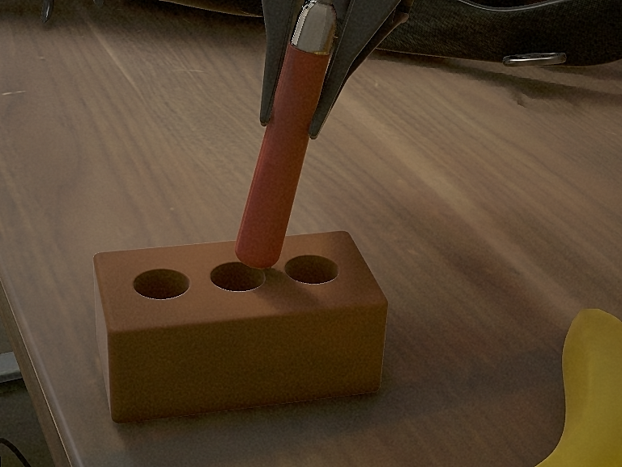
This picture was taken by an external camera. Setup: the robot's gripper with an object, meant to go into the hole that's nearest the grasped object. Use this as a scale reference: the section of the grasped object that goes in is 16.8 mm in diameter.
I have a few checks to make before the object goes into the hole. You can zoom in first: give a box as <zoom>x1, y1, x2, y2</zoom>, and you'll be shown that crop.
<zoom>60, 70, 310, 320</zoom>
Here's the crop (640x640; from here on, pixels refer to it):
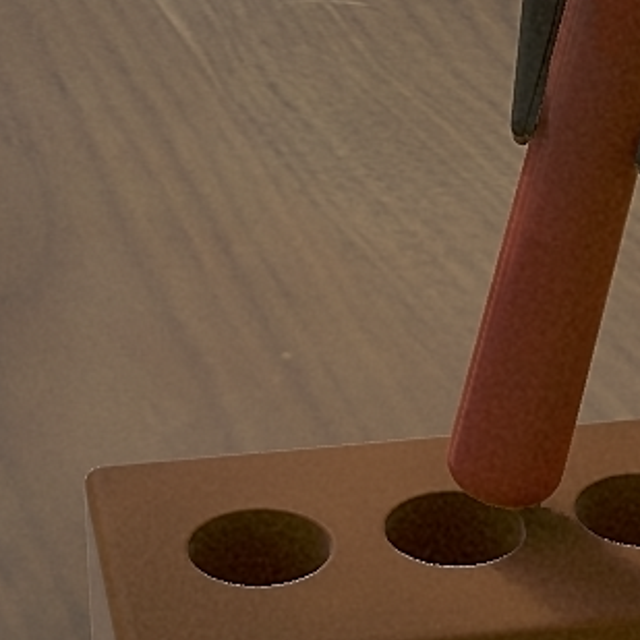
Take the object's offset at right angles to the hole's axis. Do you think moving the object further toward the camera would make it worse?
No
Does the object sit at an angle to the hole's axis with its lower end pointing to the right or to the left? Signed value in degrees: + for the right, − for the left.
-10
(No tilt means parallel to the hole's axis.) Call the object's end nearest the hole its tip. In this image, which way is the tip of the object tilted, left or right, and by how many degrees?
Left, 10 degrees
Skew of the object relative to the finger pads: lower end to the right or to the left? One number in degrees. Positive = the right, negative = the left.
0
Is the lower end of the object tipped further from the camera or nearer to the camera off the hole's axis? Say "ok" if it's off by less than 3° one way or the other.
ok
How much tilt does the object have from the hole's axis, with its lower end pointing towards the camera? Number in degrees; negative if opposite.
-1
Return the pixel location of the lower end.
x=497, y=494
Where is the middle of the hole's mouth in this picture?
x=455, y=528
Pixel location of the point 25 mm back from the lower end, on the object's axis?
x=535, y=346
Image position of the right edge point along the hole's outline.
x=525, y=530
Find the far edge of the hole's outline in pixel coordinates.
x=457, y=491
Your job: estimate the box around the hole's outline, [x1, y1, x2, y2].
[385, 491, 524, 566]
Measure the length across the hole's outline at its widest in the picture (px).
139
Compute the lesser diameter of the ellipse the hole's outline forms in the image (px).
74
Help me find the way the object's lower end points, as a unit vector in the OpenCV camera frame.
[-0.24, 0.83, 0.50]
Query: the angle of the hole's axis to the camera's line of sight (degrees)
58
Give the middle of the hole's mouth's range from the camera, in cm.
43.4 cm
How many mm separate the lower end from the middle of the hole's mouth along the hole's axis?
3 mm
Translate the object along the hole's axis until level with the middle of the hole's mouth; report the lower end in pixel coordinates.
x=496, y=514
